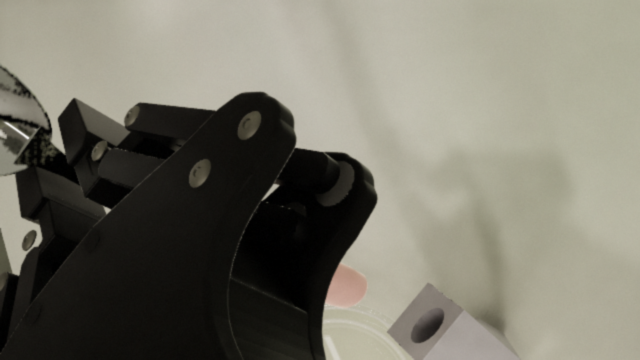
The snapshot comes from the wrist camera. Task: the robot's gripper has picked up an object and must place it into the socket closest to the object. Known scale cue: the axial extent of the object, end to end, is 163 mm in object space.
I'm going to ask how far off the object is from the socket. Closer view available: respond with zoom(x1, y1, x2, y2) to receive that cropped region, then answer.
zoom(300, 170, 490, 360)
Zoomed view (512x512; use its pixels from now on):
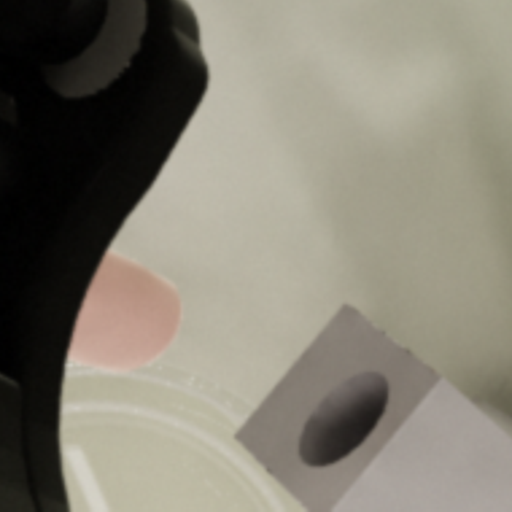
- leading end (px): (160, 334)
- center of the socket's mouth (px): (343, 419)
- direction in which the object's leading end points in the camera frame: [0.57, 0.36, 0.74]
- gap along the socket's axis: 35 mm
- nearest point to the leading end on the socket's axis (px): (185, 288)
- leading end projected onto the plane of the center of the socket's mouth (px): (320, 463)
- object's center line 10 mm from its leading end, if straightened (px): (110, 294)
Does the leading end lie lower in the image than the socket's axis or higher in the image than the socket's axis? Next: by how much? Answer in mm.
7 mm lower
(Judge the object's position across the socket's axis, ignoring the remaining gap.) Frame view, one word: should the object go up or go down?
up
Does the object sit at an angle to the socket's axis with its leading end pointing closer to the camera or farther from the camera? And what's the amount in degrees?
20° farther
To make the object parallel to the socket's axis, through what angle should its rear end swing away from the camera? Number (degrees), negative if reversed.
20
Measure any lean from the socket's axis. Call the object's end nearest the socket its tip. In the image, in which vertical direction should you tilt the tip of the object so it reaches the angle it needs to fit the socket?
Down
